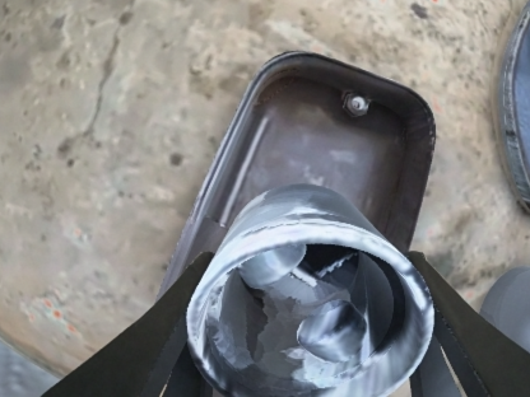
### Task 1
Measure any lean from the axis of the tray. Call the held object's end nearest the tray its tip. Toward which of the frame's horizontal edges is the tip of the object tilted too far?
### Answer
Toward the top edge
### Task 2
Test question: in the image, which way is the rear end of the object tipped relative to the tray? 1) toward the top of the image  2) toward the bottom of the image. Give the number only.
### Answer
2
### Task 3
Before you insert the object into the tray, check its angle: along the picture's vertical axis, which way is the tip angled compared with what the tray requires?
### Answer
Up
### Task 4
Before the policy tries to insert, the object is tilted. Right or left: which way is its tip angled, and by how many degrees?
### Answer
Right, 9 degrees
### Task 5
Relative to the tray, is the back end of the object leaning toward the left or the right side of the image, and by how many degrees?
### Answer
Toward the left side, 9 degrees
